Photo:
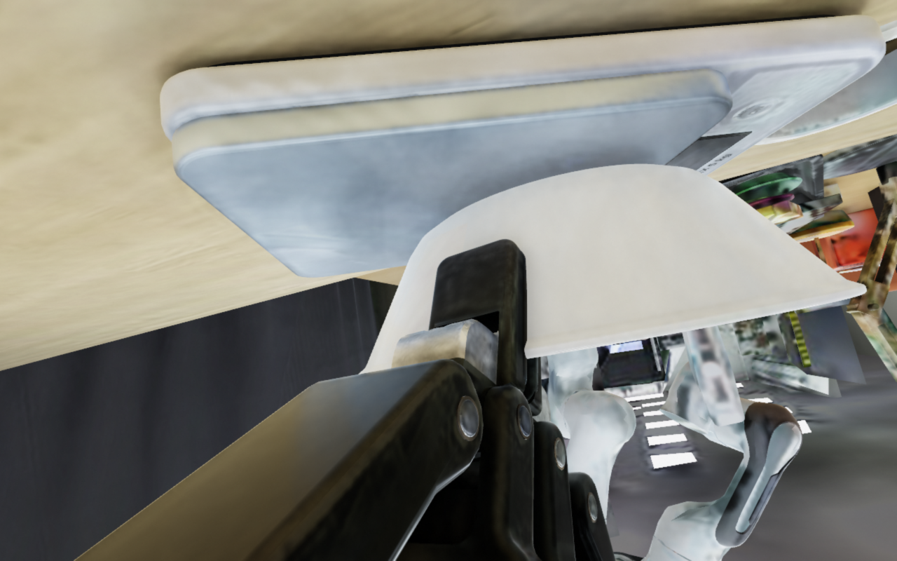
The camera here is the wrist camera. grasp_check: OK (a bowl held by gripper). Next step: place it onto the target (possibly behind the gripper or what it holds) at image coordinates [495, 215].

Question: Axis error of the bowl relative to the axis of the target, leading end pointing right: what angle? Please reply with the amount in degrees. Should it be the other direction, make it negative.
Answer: -0.3
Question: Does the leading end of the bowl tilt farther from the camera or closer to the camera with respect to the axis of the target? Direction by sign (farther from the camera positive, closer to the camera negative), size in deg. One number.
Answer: -1.1
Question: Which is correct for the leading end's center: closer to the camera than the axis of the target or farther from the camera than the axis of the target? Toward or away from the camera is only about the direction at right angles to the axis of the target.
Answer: Closer
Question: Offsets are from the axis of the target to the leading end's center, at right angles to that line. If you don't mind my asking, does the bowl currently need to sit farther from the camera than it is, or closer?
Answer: farther
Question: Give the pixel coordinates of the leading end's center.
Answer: (549, 214)
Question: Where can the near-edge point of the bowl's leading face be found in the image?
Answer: (551, 171)
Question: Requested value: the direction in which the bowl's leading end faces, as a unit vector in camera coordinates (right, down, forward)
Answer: [-0.18, -0.97, 0.15]
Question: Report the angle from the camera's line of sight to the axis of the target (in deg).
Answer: 73.2
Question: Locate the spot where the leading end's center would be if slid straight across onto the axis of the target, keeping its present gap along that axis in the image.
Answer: (498, 231)
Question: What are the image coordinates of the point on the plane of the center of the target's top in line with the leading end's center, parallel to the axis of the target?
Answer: (546, 197)
